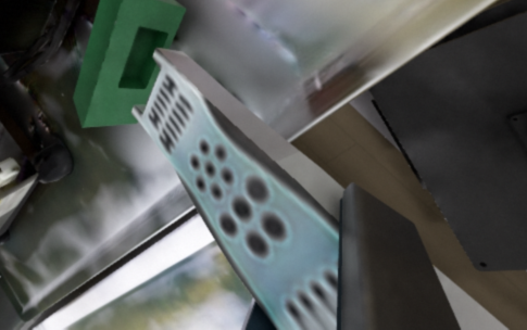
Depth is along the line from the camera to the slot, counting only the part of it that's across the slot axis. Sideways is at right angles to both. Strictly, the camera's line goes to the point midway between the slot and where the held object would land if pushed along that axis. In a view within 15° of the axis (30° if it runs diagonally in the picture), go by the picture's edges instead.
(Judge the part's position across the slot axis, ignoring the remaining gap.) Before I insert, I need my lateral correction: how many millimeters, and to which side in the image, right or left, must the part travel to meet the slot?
1.4 mm, right
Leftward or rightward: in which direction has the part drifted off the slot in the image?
Leftward
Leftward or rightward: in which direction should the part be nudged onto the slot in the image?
Rightward
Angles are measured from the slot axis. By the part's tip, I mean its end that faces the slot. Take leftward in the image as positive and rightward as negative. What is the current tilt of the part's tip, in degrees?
4°
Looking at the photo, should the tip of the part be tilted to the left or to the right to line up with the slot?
To the right.
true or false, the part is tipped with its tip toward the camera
true
